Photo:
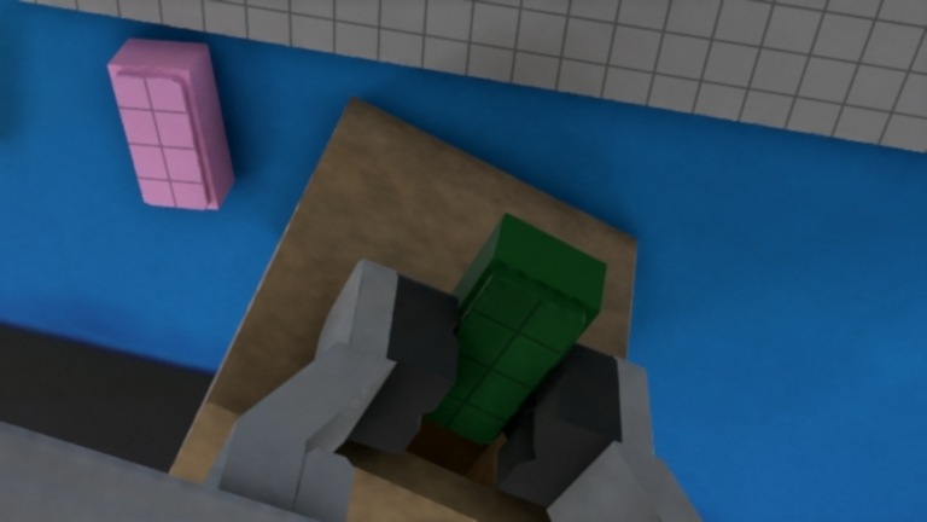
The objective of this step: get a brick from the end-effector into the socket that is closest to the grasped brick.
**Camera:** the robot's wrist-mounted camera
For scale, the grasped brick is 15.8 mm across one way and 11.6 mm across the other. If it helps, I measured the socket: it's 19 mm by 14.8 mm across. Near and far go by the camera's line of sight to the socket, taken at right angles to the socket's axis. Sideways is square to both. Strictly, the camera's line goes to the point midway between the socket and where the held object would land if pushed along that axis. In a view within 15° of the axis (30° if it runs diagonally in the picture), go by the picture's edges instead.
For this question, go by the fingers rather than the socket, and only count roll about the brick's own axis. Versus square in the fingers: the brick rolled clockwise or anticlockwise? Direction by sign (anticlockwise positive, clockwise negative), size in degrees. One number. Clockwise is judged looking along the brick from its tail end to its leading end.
-8
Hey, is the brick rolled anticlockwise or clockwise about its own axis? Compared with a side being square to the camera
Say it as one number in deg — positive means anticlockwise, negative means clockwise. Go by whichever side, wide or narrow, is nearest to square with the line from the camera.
16
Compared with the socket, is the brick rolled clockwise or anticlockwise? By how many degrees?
1° clockwise
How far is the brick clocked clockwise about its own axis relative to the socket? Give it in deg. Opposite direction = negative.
1
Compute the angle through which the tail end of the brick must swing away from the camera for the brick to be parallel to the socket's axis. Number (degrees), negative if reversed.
-2
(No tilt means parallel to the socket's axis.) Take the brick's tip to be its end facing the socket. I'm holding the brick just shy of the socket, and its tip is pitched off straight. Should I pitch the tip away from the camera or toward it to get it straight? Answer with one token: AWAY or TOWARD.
AWAY
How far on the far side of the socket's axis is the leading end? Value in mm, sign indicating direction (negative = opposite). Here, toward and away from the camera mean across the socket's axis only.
0.7
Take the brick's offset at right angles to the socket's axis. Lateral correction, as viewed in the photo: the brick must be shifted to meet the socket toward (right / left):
Right
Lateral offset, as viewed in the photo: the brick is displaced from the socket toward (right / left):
Left
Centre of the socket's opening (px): (451, 428)
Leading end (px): (448, 404)
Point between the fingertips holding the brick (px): (483, 333)
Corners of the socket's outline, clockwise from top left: (404, 366), (514, 416), (499, 493), (382, 440)
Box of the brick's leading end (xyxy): [397, 356, 501, 447]
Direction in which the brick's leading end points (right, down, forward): [-0.43, 0.65, 0.63]
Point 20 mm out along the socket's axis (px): (512, 350)
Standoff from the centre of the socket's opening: 3.0 mm
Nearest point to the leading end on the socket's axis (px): (459, 417)
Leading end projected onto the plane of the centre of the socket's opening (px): (440, 415)
